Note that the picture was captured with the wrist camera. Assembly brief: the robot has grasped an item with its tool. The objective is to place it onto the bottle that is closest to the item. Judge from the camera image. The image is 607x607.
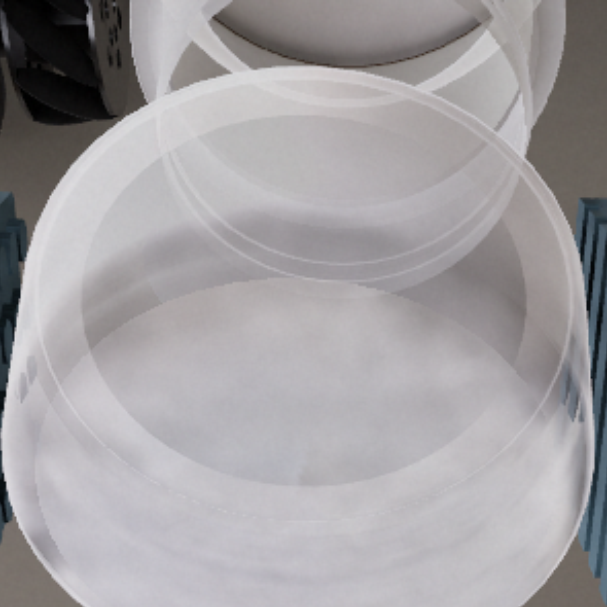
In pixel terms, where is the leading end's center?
[302, 321]

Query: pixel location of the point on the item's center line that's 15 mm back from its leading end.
[297, 448]

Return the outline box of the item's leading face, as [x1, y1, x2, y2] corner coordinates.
[26, 56, 582, 522]

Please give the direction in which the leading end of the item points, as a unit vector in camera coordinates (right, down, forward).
[0.04, -0.72, 0.69]

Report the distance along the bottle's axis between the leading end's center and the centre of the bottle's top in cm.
2.74 cm

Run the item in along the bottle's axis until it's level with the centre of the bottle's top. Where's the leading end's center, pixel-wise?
[311, 135]

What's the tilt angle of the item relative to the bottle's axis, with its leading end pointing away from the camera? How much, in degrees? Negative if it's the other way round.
1

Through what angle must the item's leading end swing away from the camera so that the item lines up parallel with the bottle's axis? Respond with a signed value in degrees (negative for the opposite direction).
-1
